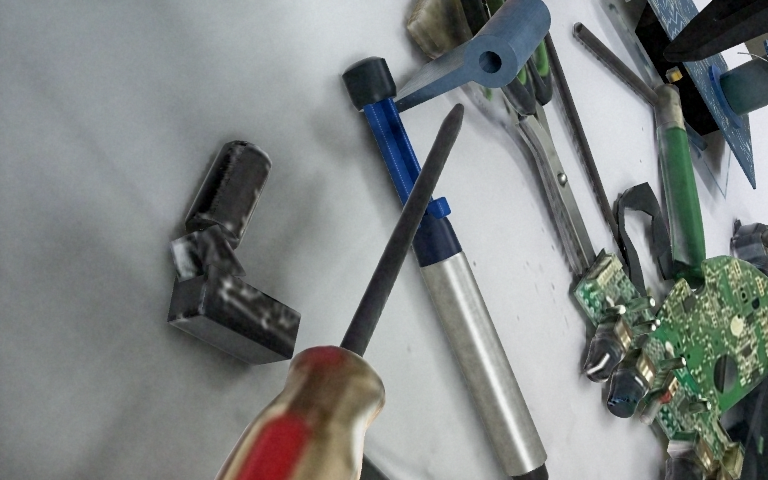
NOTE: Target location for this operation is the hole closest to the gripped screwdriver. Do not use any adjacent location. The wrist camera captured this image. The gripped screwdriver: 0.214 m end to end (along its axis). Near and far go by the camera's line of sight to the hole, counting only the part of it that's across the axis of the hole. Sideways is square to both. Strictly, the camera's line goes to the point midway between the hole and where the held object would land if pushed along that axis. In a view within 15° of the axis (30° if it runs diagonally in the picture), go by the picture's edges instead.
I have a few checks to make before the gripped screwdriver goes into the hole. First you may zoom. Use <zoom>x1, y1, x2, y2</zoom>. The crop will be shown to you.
<zoom>400, 30, 520, 150</zoom>
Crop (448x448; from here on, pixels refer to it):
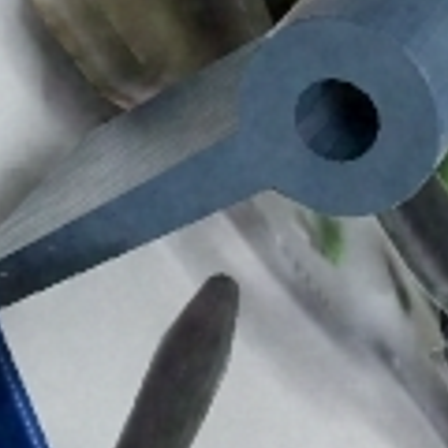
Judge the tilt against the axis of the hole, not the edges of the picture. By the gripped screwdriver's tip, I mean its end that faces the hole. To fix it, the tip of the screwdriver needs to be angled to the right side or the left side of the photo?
It needs to be angled to the right side.
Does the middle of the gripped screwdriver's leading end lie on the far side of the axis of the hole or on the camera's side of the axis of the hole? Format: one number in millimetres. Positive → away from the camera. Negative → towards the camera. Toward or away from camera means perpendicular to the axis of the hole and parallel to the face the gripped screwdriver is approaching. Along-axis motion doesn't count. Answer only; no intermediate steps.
+10
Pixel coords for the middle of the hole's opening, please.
(336, 120)
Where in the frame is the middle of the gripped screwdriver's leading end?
(223, 288)
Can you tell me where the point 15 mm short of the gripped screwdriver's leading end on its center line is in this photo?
(183, 370)
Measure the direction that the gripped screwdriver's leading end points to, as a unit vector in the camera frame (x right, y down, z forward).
[0.30, -0.59, 0.75]
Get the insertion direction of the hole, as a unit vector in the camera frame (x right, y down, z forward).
[0.42, -0.56, 0.71]
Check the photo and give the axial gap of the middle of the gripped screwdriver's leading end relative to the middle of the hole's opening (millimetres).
18
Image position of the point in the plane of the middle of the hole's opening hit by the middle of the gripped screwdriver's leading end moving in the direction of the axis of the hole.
(292, 202)
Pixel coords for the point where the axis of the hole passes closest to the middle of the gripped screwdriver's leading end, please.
(268, 205)
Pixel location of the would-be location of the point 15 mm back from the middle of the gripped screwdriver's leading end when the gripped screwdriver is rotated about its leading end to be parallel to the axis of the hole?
(161, 366)
